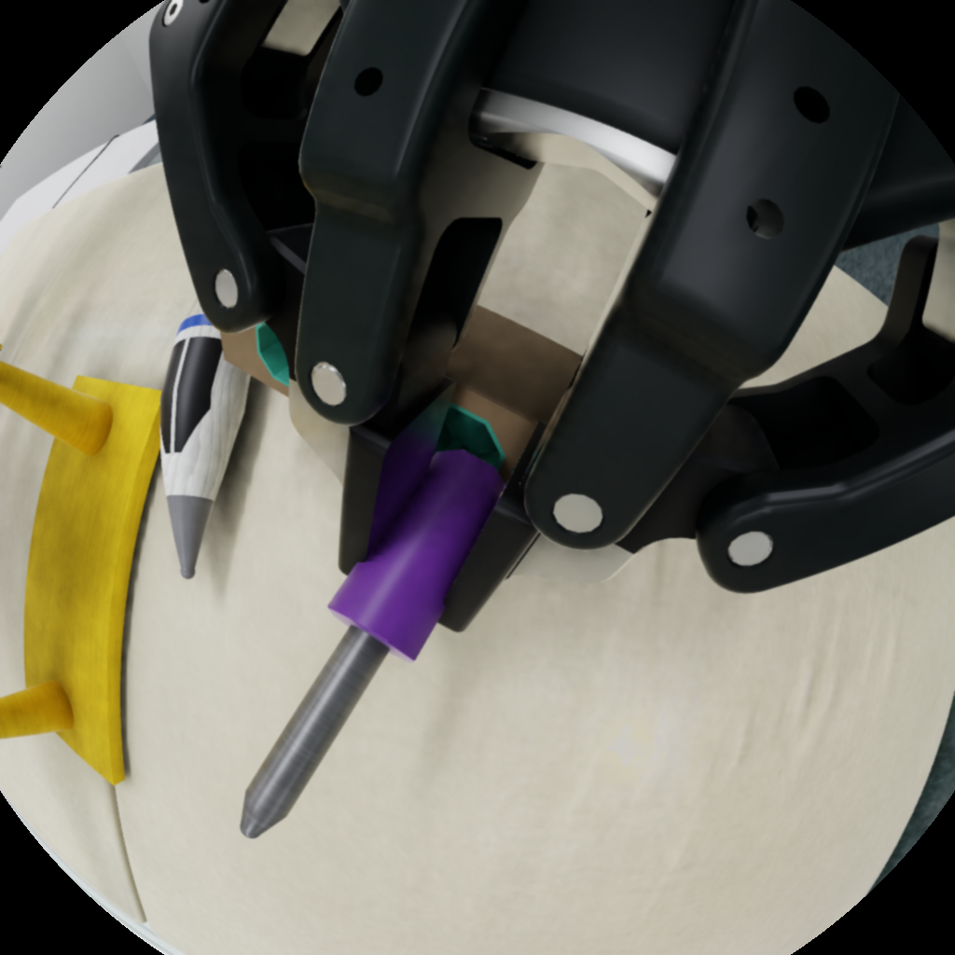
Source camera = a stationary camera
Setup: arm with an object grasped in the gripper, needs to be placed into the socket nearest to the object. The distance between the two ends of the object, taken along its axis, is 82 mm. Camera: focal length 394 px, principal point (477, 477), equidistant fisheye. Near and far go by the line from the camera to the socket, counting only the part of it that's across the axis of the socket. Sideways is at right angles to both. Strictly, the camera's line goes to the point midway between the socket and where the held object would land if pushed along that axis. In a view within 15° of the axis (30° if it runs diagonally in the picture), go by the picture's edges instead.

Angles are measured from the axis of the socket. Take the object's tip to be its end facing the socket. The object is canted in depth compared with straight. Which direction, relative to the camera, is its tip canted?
Toward the camera

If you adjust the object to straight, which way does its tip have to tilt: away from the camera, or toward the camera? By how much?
Away from the camera, 8 degrees

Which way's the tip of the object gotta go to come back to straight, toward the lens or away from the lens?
Away

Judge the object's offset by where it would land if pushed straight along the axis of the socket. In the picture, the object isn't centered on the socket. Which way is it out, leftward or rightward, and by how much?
Rightward, 6.2 mm

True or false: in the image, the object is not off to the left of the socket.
True

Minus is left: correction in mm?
-6.2 mm

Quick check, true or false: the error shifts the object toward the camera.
False

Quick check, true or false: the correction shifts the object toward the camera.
True
